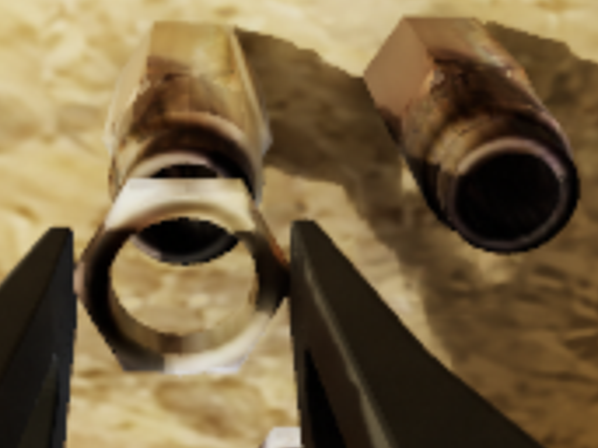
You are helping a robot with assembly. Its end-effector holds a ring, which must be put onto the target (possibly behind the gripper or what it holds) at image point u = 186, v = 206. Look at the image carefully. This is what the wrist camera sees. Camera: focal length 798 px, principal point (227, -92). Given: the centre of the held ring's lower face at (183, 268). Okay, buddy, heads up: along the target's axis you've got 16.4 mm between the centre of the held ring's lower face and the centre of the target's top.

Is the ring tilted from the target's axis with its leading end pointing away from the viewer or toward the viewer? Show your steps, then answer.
Leading end at (183, 268)
10 mm back along its center line: (182, 317)
If it were straight, that would be at (181, 324)
The difference has a component of 6.5 px toward the viewer
At about 7.09 px/mm, that's 6.5 / 7.09 = 0.9 mm
Its tail end leans asin(0.9 / 10) = 5° that way, so its leading end points away from the viewer
=> Away

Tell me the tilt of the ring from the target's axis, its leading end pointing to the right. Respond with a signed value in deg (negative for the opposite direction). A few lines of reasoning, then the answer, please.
Leading end at (183, 268)
10 mm back along its center line: (182, 317)
If it were straight, that would be at (181, 324)
The difference has a component of 0.9 px to the right
At about 8.3 px/mm, that's 0.9 / 8.3 = 0.1 mm
Its tail end leans asin(0.1 / 10) = 1° that way, so its leading end points to the left
=> -1

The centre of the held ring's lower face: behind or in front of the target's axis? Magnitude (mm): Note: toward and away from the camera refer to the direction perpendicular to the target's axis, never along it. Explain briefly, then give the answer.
Leading end at (183, 268), target at (186, 206)
Gap along the axis ≈ 16.4 mm
Pushed straight on, it lands at (185, 196)
Its miss has a component of 9.4 px toward the viewer
Scale that way ≈ 5.81 px/mm
Offset = 9.4 / 5.81 = 1.6 mm
=> In front, 1.6 mm

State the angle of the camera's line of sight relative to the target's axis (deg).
34°

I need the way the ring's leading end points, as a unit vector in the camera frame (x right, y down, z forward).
[-0.05, -0.14, 0.99]

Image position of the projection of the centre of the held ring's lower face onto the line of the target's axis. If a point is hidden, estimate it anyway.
(184, 279)
